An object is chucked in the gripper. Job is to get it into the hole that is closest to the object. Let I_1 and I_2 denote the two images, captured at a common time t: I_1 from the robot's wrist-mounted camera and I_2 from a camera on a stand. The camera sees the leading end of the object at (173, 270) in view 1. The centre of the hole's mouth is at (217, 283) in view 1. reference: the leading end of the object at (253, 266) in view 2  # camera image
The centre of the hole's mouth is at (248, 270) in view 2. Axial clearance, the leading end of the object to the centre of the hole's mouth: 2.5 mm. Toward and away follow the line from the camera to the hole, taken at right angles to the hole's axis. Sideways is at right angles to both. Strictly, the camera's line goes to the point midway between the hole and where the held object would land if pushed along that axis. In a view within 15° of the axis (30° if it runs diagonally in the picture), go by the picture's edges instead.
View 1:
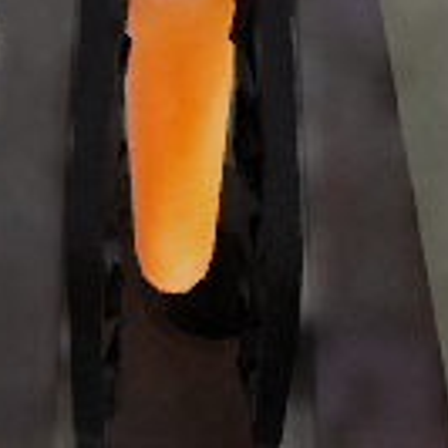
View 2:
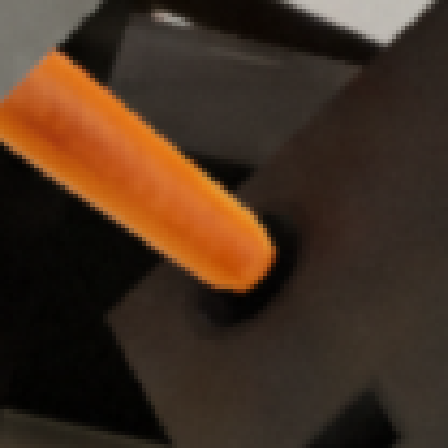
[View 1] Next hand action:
Tilt the object's back end 4 degrees to the left, pivoting on its leading end. Shift the object 4.0 mm to the right. Then guide it straight in.
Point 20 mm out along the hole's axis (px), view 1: (208, 142)
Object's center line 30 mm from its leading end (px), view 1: (179, 37)
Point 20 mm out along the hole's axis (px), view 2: (99, 146)
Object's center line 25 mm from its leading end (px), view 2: (50, 111)
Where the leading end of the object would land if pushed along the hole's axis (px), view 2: (271, 281)
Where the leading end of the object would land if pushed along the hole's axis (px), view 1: (175, 287)
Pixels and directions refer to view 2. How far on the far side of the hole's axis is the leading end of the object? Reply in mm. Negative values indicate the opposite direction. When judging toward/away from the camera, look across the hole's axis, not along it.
-4.0
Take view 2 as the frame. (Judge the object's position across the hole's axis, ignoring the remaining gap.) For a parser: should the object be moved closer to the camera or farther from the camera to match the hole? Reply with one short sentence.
It should be moved farther from the camera.
